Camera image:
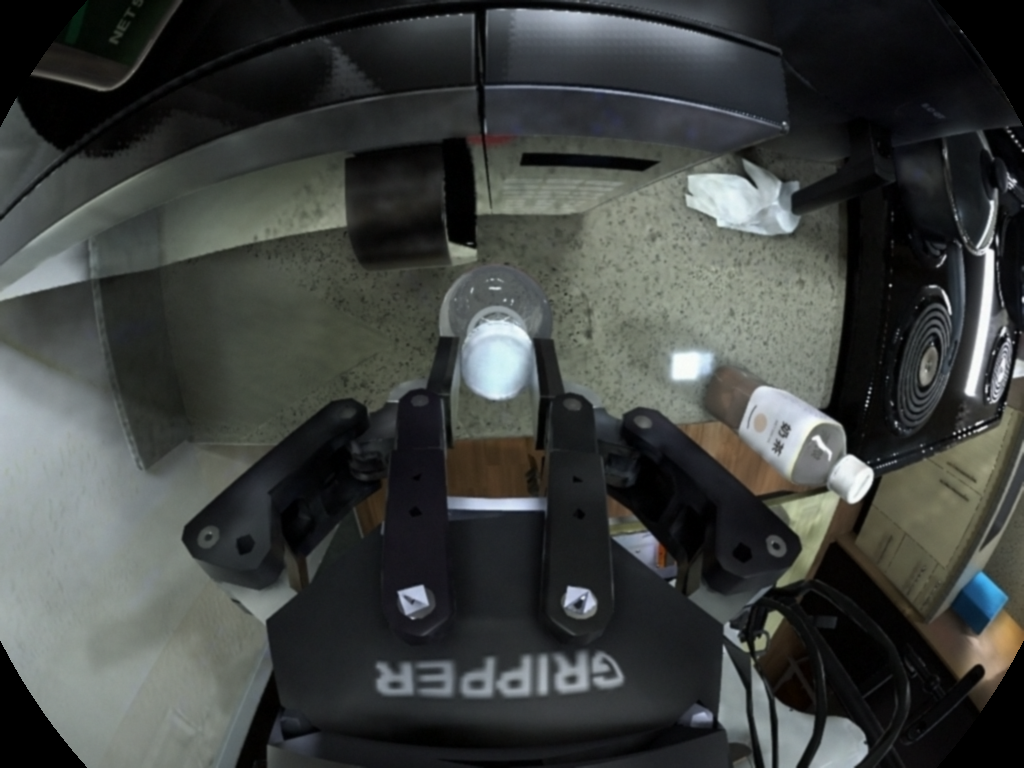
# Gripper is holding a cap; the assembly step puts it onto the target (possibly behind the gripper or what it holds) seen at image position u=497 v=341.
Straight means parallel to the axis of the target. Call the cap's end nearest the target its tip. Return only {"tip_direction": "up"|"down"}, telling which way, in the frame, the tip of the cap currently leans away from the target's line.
{"tip_direction": "up"}

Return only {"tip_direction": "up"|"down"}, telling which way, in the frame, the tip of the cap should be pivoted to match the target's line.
{"tip_direction": "down"}

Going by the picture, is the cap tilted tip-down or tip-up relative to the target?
tip-up
